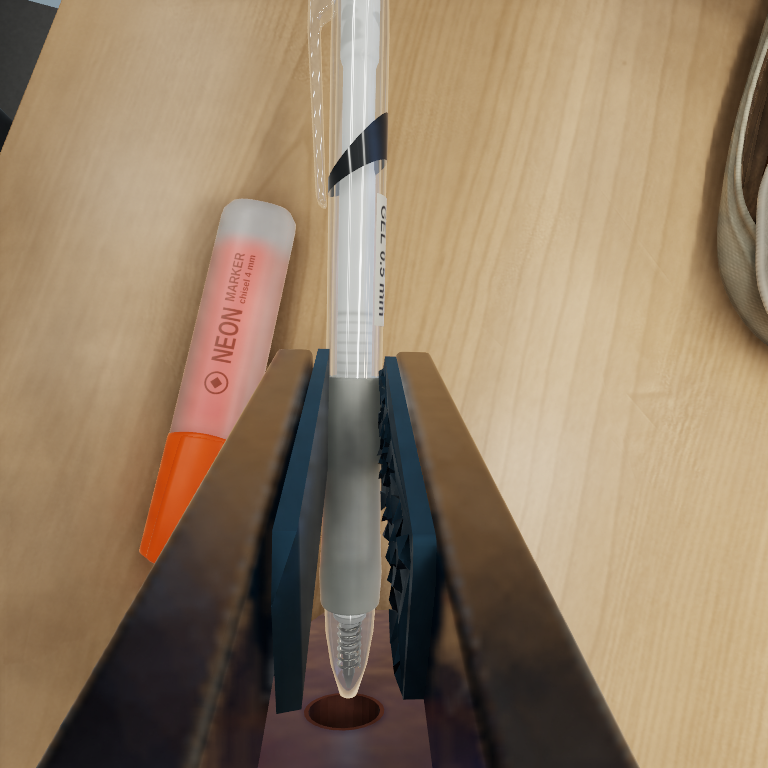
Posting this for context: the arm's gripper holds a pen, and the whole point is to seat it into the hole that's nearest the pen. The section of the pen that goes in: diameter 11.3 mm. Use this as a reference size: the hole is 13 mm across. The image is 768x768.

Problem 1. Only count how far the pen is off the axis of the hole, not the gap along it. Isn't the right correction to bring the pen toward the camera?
Yes
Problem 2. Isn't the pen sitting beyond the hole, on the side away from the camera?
Yes
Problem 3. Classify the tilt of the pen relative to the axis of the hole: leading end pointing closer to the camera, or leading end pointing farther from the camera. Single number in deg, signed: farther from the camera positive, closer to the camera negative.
12.2
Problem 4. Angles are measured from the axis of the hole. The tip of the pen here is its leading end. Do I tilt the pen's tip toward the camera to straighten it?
Yes.
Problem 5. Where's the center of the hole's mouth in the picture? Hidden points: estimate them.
[344, 710]
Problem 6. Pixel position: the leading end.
[348, 692]
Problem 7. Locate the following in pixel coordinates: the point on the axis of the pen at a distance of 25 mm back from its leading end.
[350, 562]
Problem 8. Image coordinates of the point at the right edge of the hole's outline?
[380, 709]
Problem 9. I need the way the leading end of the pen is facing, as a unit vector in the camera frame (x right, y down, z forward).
[-0.02, 1.00, 0.07]
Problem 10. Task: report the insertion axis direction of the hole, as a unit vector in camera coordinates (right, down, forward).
[0.00, 0.99, -0.14]
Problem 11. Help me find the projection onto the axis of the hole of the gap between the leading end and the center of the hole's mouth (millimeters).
2.1
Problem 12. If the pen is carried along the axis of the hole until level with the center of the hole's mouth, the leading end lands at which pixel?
[348, 704]
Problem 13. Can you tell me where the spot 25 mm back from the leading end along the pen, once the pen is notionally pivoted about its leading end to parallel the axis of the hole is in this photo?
[350, 553]
